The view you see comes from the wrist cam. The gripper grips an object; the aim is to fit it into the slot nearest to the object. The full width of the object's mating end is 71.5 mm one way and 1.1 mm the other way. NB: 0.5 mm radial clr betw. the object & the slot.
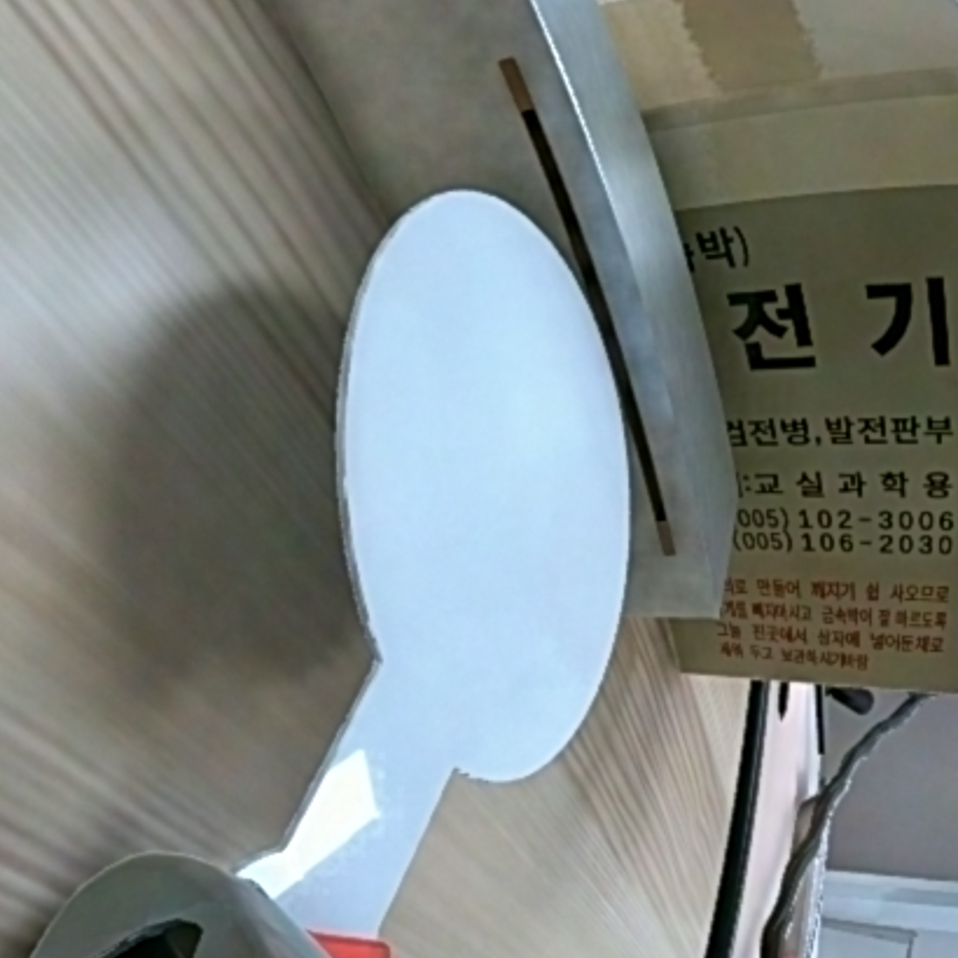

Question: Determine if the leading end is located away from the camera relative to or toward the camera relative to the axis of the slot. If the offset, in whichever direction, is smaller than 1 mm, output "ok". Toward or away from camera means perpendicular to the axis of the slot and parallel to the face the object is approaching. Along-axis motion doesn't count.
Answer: toward
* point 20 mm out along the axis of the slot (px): [583, 402]
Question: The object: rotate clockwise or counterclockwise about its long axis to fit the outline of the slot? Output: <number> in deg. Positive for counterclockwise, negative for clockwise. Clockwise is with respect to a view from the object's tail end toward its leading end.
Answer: -1
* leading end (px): [593, 326]
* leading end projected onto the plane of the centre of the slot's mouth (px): [597, 318]
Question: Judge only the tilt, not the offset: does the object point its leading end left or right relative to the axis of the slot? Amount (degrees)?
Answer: 0°
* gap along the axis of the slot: 2.7 mm
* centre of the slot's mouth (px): [609, 334]
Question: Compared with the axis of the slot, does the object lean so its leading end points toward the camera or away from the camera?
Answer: toward
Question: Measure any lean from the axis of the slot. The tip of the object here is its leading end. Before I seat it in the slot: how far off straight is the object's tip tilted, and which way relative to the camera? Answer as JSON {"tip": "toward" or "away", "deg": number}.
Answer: {"tip": "toward", "deg": 6}
